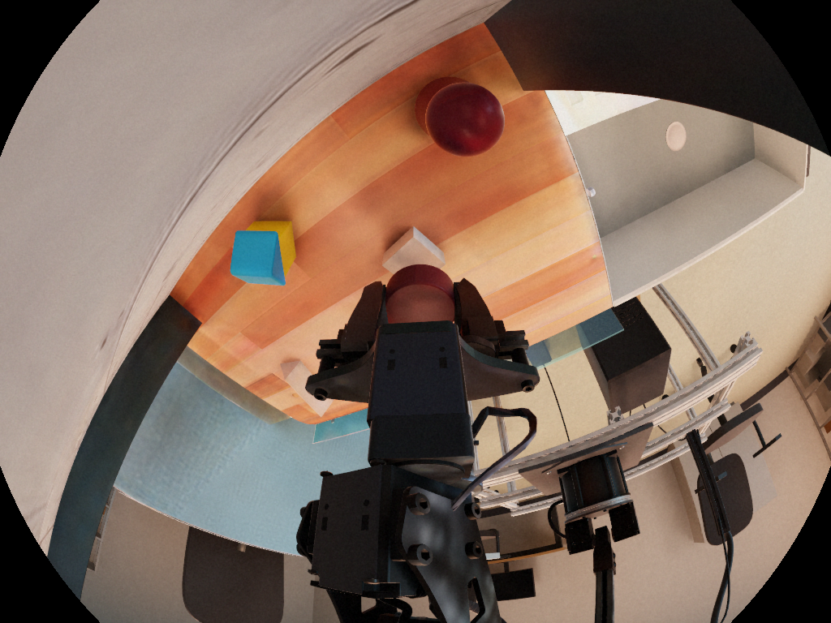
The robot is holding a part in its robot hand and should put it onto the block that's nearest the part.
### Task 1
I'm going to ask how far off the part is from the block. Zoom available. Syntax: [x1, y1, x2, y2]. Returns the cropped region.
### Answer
[340, 190, 470, 320]
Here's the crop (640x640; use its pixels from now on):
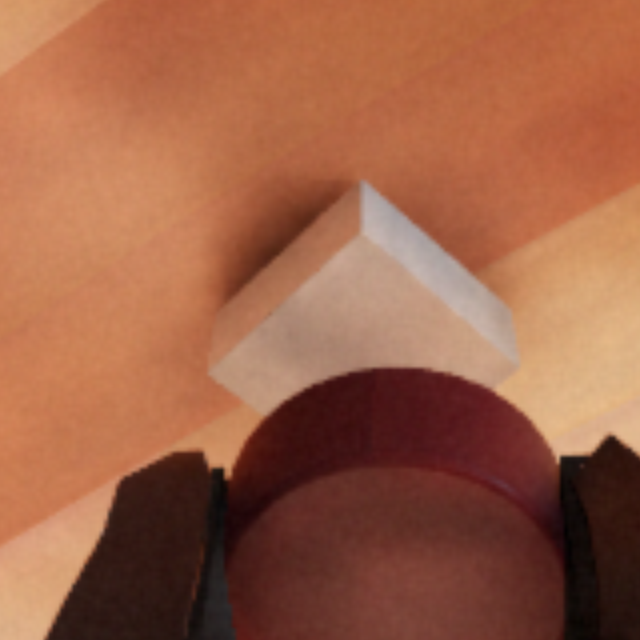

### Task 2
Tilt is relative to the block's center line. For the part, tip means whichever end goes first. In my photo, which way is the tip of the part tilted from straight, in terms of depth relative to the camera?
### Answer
Away from the camera

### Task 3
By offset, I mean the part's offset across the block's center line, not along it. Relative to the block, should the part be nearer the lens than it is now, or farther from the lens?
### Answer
Nearer

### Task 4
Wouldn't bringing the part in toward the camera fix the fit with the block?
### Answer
Yes

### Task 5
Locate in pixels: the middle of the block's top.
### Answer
(363, 370)

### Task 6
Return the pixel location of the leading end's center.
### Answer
(395, 509)

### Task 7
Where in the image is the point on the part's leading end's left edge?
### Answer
(226, 511)

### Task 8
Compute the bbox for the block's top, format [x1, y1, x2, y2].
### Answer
[203, 228, 523, 496]

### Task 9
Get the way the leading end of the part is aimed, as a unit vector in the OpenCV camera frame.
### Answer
[0.00, -0.64, 0.77]

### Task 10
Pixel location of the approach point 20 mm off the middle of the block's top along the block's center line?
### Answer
(363, 461)

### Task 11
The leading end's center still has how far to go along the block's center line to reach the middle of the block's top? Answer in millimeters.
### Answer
26 mm

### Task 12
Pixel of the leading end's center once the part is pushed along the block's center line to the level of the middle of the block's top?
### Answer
(392, 388)

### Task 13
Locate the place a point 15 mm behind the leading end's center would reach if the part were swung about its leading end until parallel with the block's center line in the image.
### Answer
(398, 594)

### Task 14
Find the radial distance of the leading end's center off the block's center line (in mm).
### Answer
5 mm
